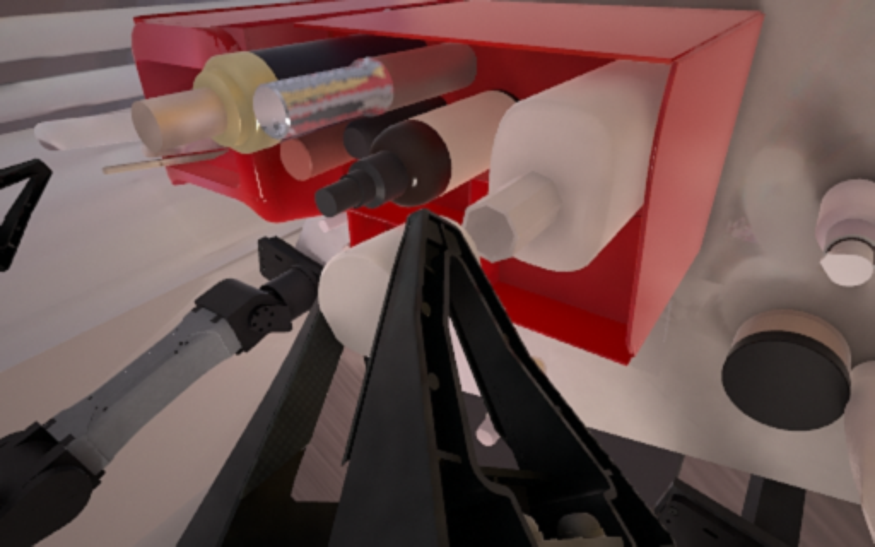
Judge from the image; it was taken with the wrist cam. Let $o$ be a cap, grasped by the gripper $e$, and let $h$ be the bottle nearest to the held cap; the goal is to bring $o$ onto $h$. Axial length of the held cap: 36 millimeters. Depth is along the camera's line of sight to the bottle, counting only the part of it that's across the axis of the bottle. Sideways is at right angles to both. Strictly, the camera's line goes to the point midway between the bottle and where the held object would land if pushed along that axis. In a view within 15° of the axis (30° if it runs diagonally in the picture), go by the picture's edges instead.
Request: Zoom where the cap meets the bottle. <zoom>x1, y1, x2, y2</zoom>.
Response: <zoom>330, 120, 610, 400</zoom>
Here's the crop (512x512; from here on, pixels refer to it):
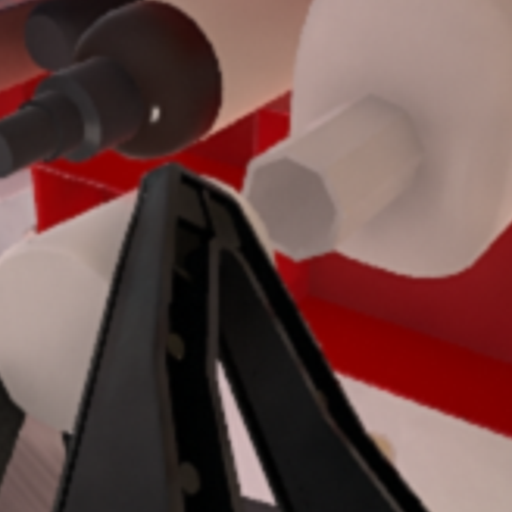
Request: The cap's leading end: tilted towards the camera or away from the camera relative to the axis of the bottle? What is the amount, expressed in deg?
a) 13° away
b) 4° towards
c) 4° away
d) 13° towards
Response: a
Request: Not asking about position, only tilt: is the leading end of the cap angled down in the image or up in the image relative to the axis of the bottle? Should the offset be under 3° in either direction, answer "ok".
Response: ok
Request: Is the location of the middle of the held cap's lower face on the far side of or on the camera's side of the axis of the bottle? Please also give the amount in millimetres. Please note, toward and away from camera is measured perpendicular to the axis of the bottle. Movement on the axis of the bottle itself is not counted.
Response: Camera's side, 1.8 mm
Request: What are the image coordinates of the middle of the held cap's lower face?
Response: (194, 258)
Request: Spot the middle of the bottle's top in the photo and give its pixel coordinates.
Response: (290, 205)
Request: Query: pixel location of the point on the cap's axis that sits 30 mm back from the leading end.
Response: (84, 326)
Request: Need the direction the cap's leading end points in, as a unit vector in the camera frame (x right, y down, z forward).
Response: [0.45, -0.30, 0.84]
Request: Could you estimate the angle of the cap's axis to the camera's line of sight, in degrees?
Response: 32°
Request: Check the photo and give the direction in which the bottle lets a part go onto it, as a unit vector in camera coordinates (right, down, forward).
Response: [0.57, -0.43, 0.70]
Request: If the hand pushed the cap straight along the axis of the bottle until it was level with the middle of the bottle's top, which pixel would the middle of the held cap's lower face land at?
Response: (290, 191)
